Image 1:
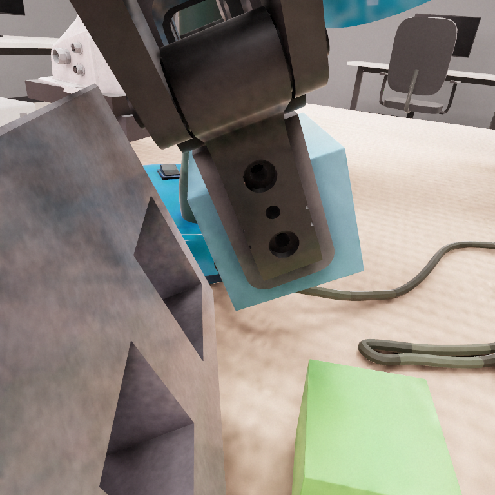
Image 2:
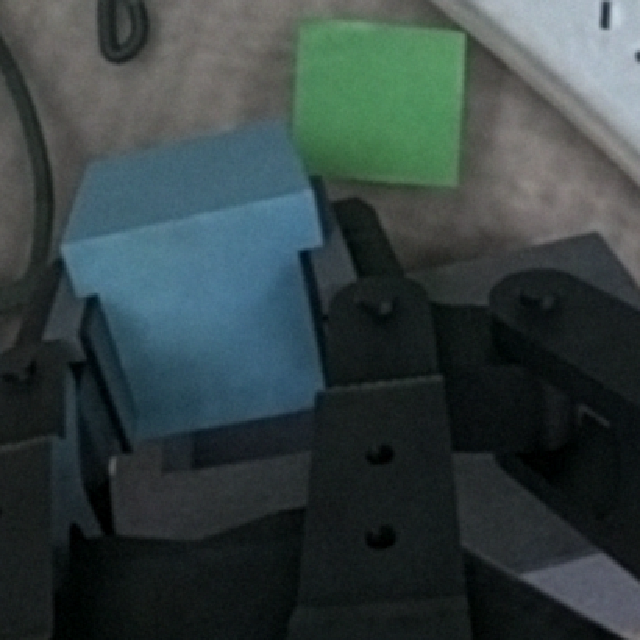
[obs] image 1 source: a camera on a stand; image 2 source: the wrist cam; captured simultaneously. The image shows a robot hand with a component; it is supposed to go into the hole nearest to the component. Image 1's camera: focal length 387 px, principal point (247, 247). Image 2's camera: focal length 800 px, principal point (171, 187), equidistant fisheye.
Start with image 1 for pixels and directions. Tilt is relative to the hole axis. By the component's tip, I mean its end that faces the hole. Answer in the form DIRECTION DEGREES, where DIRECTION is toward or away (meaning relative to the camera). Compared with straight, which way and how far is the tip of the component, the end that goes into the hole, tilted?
toward 2
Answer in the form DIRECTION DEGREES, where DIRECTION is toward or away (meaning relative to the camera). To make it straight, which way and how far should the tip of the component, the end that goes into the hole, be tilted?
away 2
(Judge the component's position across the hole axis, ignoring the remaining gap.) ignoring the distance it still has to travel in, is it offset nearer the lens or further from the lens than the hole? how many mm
nearer the lens, 1.4 mm
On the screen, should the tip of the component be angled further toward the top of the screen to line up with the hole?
No
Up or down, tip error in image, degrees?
Up 4°
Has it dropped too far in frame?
No
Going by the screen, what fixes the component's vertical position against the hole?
Bring it lower
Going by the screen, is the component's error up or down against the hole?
The error is up on the screen.
